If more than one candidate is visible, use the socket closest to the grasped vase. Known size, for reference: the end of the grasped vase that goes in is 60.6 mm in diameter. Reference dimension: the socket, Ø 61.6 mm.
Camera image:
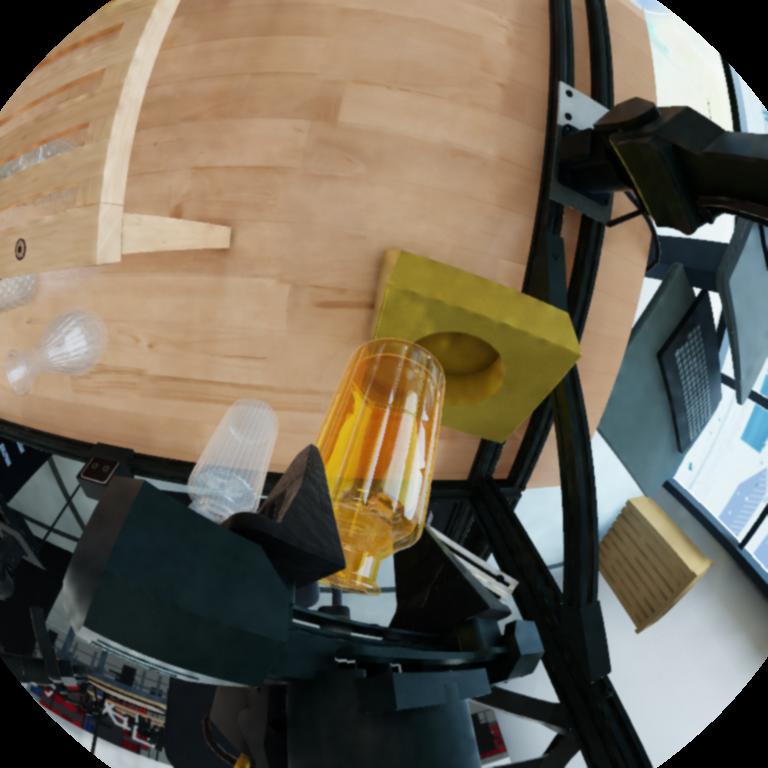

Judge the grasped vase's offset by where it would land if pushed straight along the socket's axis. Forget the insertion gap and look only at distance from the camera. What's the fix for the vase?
Move it toward the camera.

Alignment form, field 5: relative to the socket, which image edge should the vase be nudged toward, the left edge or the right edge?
Right edge

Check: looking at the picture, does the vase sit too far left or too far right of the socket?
Too far left

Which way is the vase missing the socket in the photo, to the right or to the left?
It's missing it to the left.
